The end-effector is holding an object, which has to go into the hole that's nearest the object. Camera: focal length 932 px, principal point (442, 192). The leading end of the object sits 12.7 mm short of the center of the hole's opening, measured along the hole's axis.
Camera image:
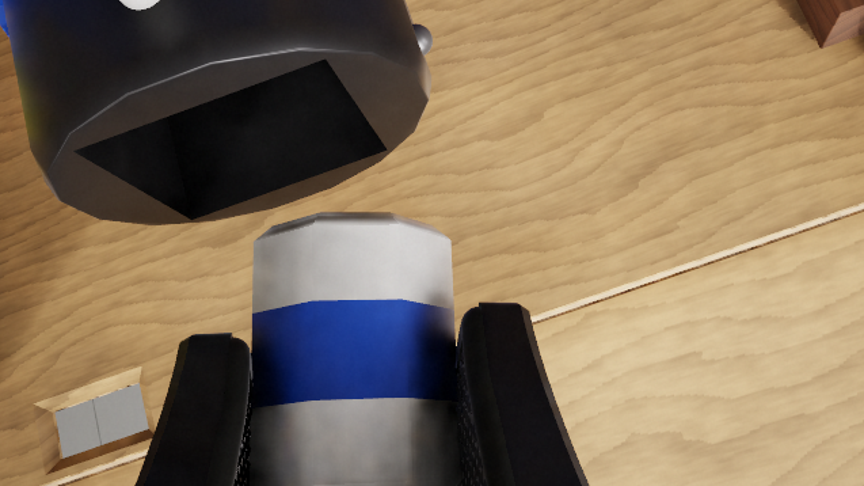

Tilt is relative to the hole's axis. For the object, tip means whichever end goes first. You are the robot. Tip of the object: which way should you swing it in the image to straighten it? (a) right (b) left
b
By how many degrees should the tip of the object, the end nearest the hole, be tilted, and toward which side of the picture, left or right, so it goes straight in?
15° to the left
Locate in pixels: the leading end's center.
(351, 234)
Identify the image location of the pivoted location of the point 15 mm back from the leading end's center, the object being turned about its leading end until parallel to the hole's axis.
(387, 356)
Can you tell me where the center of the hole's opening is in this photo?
(249, 150)
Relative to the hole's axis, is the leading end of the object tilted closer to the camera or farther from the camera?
Closer
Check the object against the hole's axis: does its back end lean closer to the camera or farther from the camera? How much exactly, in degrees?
2° farther
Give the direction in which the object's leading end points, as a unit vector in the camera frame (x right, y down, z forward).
[-0.04, -0.95, 0.30]
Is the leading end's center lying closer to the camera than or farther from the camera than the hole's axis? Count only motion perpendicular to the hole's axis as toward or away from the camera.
Farther
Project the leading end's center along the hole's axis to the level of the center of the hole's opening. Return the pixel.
(323, 137)
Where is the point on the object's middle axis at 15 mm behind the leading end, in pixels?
(353, 363)
